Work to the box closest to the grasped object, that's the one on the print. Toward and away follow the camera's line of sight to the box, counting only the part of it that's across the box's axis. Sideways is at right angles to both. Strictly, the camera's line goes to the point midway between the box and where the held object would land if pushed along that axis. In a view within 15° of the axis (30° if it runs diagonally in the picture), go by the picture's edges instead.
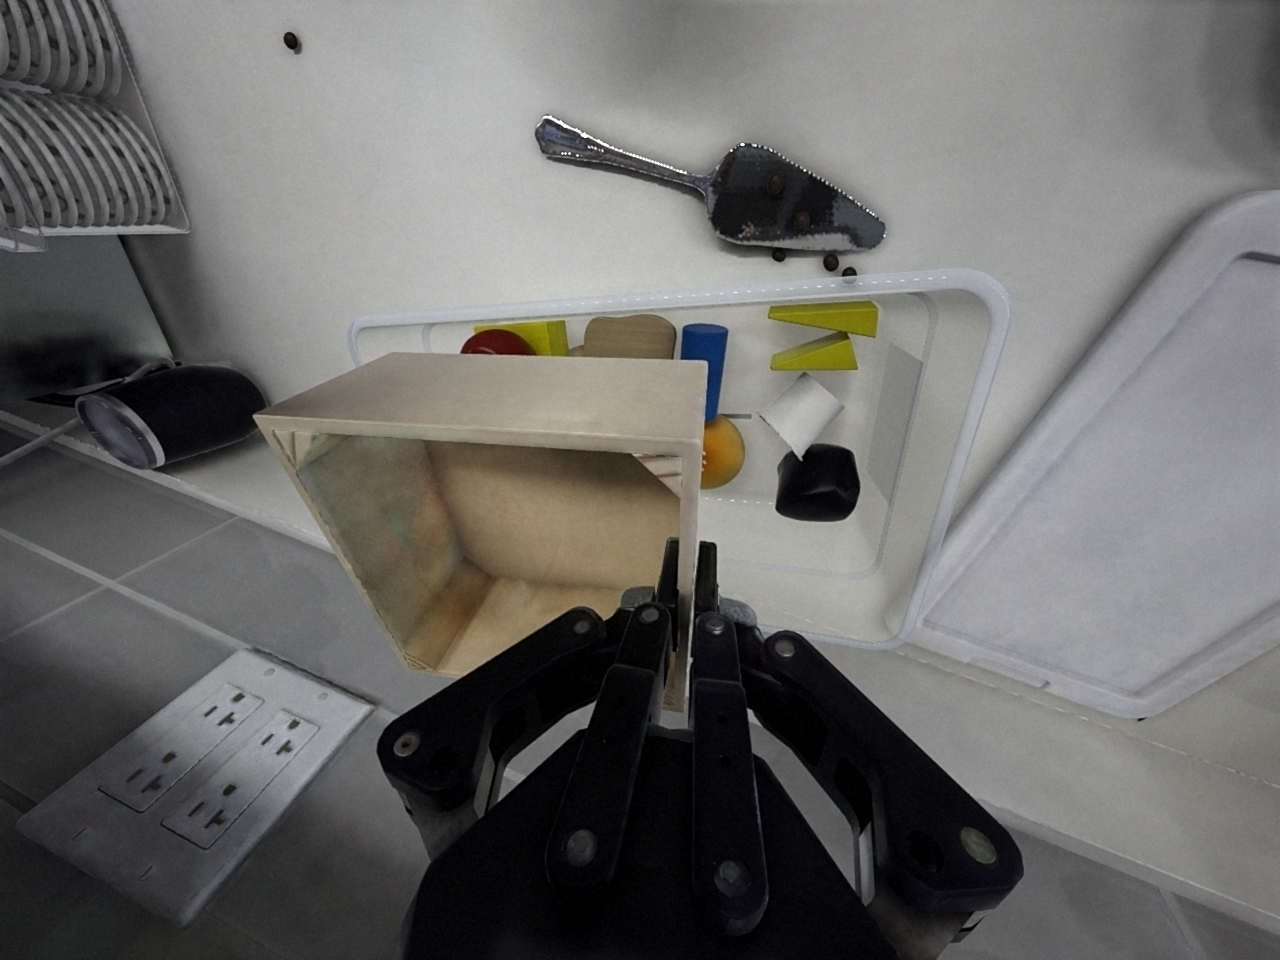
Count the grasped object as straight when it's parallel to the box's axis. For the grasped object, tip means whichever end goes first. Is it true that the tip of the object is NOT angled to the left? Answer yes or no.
no
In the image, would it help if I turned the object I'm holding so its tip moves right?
Yes
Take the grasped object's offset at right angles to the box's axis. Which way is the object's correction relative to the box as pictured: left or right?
Right
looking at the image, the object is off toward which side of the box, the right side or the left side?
the left side
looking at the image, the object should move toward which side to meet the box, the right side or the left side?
the right side
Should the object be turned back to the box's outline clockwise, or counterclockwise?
counterclockwise
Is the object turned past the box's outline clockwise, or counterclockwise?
clockwise
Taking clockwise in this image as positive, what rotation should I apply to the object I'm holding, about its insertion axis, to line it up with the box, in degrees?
-5°
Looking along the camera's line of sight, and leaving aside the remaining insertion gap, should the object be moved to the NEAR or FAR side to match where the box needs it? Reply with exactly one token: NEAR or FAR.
FAR
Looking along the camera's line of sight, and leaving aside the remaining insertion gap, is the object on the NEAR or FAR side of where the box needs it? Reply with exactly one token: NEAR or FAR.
NEAR
